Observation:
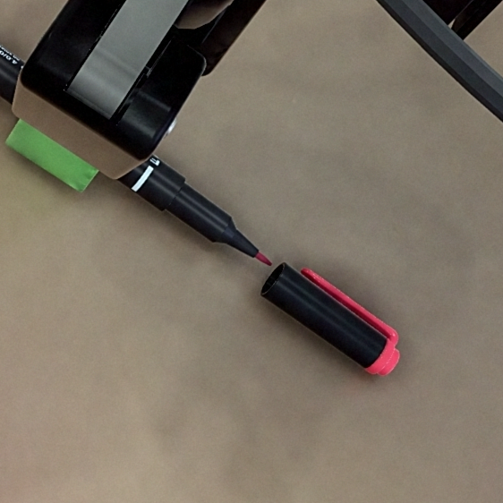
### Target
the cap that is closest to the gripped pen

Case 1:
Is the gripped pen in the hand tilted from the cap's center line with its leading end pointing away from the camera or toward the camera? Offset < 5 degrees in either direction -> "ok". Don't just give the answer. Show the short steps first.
If it were straight, the gripped pen would be seen about 78° from end-on
It's seen about 77° from end-on
Its back end leans 78 - 77 = 1° toward the camera, so its leading end points away from the camera
Answer: ok

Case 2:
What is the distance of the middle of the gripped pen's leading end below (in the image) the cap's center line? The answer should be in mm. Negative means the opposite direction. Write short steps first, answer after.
Leading end at (271, 265), cap at (272, 278)
Gap along the axis ≈ 1.8 mm
Pushed straight in, it lands at (277, 269)
Its miss has a component of 10.5 px up in the image
Scale that way ≈ 3.85 px/mm
Offset = 10.5 / 3.85 = 2.7 mm
Answer: -2.7

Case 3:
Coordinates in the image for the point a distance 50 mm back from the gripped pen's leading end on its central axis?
(114, 152)

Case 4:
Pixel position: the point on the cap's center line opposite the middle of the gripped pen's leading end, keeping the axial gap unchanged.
(267, 274)

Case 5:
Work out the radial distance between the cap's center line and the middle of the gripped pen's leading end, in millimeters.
3.6 mm
